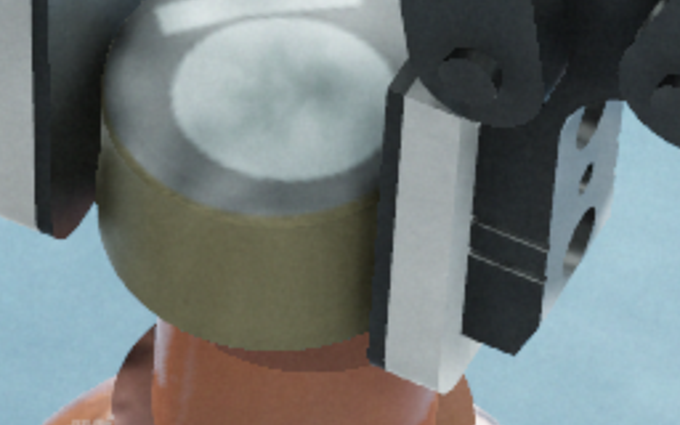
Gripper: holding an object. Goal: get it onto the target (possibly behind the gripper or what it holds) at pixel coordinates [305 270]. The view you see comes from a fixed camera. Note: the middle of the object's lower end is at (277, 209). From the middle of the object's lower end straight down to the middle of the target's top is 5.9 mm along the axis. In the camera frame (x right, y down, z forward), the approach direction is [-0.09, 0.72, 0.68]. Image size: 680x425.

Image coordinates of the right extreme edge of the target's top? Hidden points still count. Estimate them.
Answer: (452, 281)

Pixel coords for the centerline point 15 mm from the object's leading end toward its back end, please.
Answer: (275, 99)

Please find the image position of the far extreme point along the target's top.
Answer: (313, 170)

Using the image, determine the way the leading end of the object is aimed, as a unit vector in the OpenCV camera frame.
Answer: [-0.03, 0.61, 0.79]

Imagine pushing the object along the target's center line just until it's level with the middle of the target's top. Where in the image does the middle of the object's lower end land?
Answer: (273, 258)

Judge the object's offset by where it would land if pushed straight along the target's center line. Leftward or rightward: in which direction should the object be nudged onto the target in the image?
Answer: Rightward

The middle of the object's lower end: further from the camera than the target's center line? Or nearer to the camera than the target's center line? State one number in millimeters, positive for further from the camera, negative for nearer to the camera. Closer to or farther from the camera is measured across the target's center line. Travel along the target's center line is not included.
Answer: 1

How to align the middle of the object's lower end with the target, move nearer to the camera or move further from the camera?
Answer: nearer

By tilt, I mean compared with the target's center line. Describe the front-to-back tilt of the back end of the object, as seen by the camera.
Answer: Leaning toward the camera

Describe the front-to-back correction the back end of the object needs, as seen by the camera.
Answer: Leaning away from the camera

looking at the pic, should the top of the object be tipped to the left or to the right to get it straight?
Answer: right

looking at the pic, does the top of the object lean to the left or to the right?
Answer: left

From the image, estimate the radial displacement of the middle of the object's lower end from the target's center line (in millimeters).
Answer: 3 mm
